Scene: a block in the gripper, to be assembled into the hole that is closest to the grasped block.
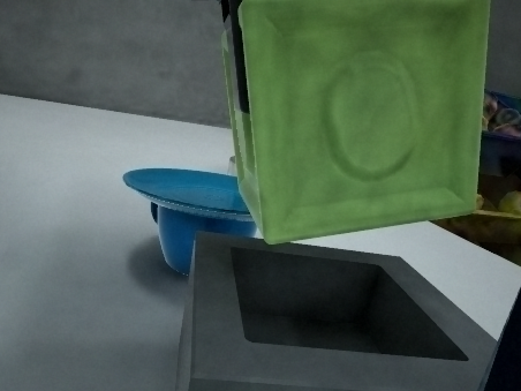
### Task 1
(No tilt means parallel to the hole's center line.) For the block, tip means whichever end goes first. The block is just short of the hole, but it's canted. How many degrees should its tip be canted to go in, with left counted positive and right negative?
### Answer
+15°
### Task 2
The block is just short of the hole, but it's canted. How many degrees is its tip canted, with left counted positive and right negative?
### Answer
-15°
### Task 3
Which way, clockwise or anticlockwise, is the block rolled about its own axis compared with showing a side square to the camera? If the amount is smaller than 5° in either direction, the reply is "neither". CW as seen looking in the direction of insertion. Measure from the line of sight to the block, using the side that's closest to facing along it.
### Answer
anticlockwise
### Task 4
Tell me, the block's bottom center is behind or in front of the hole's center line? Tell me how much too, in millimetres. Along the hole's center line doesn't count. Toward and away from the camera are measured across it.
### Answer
11.4 mm behind
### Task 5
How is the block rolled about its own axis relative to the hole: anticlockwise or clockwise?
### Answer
anticlockwise
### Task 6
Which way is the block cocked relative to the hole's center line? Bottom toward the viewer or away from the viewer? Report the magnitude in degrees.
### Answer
5° away
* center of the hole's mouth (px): [329, 293]
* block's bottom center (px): [337, 203]
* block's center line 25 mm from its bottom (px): [334, 119]
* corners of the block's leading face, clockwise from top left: [238, 194], [381, 175], [480, 215], [266, 247]
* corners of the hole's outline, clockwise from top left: [229, 246], [379, 264], [474, 362], [245, 341]
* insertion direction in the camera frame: [-0.17, 0.94, 0.30]
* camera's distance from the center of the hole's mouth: 12.4 cm
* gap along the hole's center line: 24.5 mm
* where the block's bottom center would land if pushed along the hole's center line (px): [318, 275]
